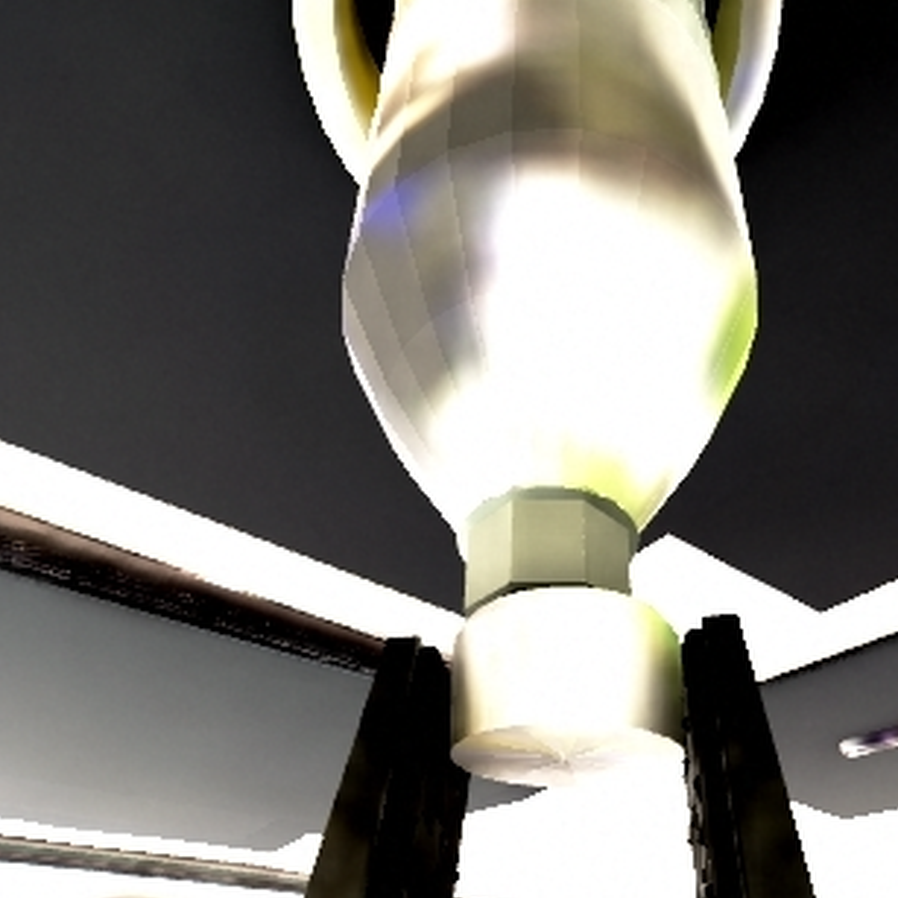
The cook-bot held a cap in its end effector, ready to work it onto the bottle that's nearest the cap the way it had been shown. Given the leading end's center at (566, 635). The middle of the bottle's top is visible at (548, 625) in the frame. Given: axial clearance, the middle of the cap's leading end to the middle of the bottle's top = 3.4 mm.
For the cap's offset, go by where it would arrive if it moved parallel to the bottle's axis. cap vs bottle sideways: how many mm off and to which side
2 mm, right

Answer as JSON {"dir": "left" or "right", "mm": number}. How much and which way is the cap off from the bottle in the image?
{"dir": "right", "mm": 2}

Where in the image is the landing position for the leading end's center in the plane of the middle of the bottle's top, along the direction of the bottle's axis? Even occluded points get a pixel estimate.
(566, 612)

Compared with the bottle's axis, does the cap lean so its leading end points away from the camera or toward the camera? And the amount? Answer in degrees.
toward, 3°

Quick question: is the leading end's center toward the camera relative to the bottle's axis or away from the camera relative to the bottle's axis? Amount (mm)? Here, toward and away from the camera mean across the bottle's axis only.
toward, 3 mm

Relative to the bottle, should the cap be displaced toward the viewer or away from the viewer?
Away from the viewer

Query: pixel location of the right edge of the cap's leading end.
(675, 635)

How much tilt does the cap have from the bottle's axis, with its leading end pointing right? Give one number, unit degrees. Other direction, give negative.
0

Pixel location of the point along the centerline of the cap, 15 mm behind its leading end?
(566, 748)

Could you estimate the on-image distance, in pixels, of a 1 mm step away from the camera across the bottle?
3.6

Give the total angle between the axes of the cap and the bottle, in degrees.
3°
